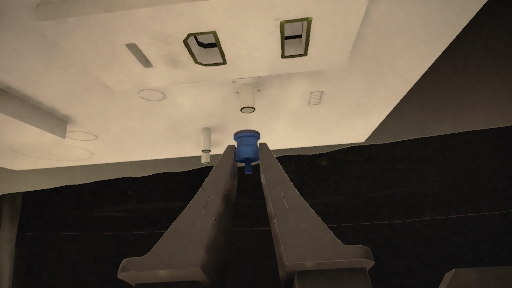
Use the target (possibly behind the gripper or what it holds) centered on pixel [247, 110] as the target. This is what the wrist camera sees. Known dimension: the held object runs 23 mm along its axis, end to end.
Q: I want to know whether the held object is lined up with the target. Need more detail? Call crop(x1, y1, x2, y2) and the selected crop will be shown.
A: crop(200, 90, 310, 200)
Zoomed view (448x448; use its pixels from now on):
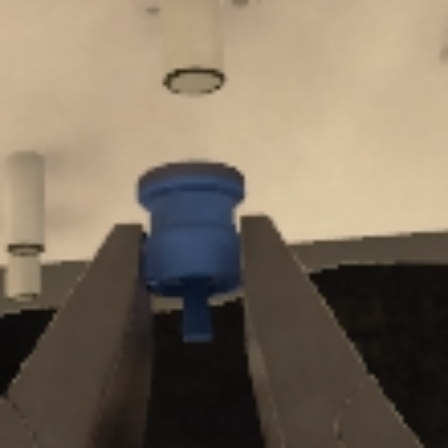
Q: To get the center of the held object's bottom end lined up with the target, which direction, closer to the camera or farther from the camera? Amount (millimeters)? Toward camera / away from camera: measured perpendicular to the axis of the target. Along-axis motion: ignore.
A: 3.6 mm closer
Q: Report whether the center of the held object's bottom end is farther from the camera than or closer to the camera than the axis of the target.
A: Farther
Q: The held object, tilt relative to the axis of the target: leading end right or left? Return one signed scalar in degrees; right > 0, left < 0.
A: 0
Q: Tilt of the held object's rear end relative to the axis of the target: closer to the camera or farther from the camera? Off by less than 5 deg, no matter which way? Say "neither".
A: neither
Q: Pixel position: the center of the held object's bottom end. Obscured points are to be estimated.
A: (190, 177)
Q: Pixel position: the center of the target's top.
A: (195, 83)
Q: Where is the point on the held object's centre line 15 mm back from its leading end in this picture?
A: (194, 284)
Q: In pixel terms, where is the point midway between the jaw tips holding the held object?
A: (201, 232)
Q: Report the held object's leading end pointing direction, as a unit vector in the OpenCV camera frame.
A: [-0.05, -0.95, 0.31]
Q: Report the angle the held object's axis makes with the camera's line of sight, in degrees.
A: 70
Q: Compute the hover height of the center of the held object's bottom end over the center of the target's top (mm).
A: 12.2
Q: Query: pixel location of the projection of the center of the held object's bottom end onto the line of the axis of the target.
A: (199, 168)
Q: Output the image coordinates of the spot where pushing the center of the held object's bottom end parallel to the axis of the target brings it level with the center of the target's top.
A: (186, 95)
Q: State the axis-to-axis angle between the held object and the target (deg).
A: 1
